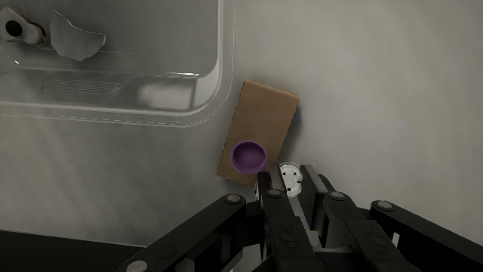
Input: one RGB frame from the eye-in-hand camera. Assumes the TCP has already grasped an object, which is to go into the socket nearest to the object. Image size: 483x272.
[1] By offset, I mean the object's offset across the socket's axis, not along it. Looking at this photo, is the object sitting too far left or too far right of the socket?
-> It's sitting too far right.
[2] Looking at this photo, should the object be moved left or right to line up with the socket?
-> It should be moved left.
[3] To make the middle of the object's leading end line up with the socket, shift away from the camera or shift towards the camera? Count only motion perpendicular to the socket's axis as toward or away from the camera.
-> towards
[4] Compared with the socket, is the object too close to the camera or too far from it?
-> Too far
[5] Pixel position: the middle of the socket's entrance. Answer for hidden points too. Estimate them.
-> [248, 157]
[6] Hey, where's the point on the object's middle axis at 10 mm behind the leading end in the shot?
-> [289, 182]
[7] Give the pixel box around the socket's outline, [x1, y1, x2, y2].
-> [232, 141, 265, 173]
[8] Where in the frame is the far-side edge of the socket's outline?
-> [249, 173]
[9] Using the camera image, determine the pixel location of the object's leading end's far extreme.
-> [288, 191]
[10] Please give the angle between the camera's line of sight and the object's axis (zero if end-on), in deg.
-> 20°
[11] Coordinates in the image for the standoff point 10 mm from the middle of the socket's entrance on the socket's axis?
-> [247, 164]
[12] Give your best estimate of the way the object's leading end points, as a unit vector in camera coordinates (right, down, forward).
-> [0.09, -0.19, 0.98]
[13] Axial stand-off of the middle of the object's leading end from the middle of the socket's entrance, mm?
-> 1.8 mm
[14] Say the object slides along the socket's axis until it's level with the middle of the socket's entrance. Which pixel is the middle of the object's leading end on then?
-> [288, 175]
